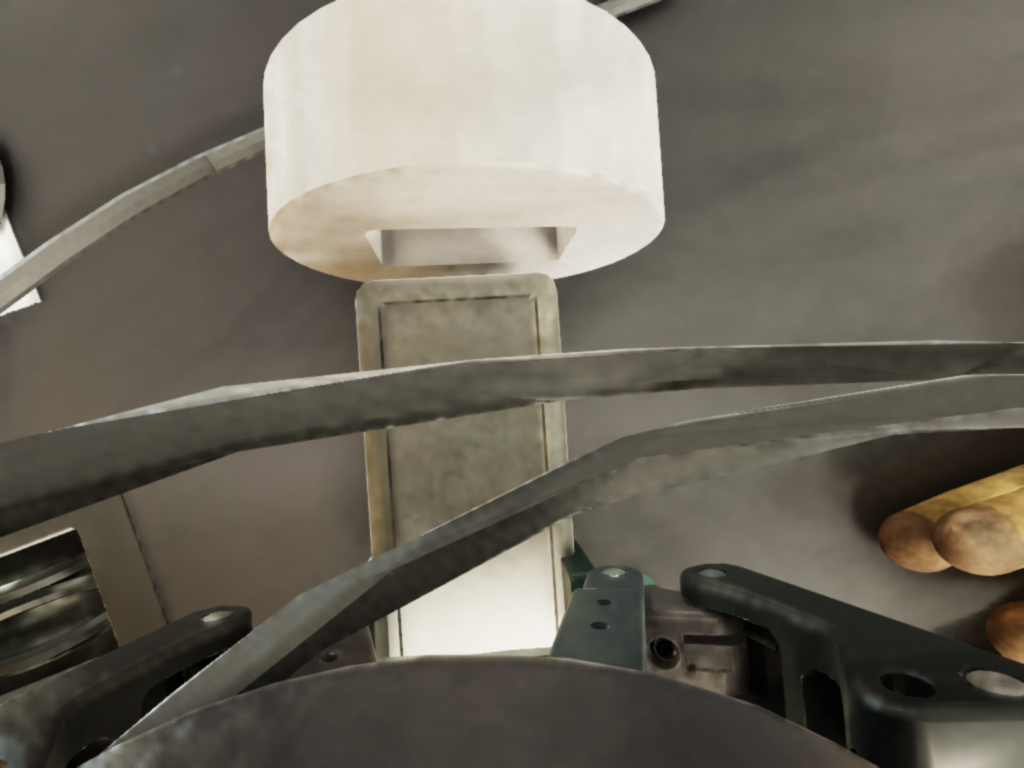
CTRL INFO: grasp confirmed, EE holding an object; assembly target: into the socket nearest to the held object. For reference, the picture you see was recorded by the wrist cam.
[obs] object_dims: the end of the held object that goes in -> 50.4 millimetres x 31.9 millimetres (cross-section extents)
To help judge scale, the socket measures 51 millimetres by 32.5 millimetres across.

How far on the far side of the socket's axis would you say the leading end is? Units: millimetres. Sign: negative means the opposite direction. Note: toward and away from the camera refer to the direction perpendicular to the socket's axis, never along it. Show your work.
Leading end at x=457, y=285, socket at x=472, y=247
Gap along the axis ≈ 8.7 mm
Pushed straight in, it lands at x=455, y=253
Its miss has a component of 5.5 px further from the camera
Scale that way ≈ 1.08 px/mm
Offset = 5.5 / 1.08 = 5.1 mm
Answer: 5.1
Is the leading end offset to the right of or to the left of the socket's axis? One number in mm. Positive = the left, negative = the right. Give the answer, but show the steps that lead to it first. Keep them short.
Leading end at x=457, y=285, socket at x=472, y=247
Gap along the axis ≈ 8.7 mm
Pushed straight in, it lands at x=455, y=253
Its miss has a component of 17.0 px to the left
Scale that way ≈ 3.75 px/mm
Offset = 17.0 / 3.75 = 4.5 mm
Answer: 4.5
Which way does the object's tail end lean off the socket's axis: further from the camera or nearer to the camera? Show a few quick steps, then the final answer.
If it were straight, the object would be seen about 77° from end-on
It's seen about 79° from end-on
Its tail end leans 79 - 77 = 2° further from the camera, so its leading end points nearer to the camera
Answer: Further
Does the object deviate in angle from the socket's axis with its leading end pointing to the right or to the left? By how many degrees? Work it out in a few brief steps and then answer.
Leading end at x=457, y=285
50 mm back along its center line: x=470, y=469
If it were straight, that would be at x=467, y=470
The difference has a component of 3.6 px to the right
At about 3.73 px/mm, that's 3.6 / 3.73 = 1.0 mm
Its tail end leans asin(1.0 / 50) = 1° that way, so its leading end points to the left
Answer: 1° left
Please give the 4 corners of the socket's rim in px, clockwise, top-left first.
x=362, y=230, x=580, y=224, x=557, y=261, x=383, y=266
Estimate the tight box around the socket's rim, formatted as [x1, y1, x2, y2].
[362, 224, 580, 266]
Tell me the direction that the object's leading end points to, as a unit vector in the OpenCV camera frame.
[-0.07, -1.00, 0.01]
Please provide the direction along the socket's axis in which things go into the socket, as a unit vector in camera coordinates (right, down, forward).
[-0.06, -1.00, 0.04]
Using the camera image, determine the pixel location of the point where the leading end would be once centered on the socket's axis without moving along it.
x=474, y=280
